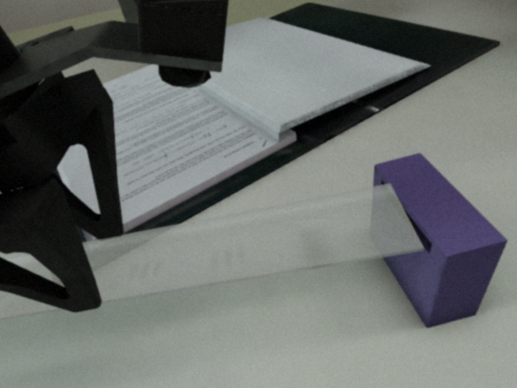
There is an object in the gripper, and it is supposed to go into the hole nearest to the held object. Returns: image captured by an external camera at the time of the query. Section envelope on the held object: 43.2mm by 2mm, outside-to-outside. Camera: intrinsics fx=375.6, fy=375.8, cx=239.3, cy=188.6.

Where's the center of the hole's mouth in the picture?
x=403, y=213

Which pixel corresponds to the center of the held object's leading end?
x=405, y=213

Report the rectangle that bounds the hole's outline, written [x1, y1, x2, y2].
[380, 179, 431, 254]

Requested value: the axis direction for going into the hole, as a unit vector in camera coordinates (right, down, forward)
[0.97, -0.25, 0.02]

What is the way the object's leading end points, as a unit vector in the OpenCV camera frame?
[0.97, -0.20, -0.15]

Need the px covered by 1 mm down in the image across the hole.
2.0

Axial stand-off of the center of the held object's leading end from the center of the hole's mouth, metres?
0.006 m

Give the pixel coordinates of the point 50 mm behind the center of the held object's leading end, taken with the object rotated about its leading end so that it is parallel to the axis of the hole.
x=300, y=241

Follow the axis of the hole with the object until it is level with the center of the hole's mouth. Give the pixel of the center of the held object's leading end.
x=418, y=210

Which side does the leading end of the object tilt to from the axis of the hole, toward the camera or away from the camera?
Toward

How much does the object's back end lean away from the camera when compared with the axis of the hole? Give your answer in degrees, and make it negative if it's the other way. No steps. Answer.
9

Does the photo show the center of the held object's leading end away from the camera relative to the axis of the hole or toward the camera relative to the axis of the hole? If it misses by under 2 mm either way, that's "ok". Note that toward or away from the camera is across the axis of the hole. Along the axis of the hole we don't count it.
Toward

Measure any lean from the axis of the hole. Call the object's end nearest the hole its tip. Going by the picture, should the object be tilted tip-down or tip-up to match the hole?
tip-up

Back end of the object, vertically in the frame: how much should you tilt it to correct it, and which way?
5°, down
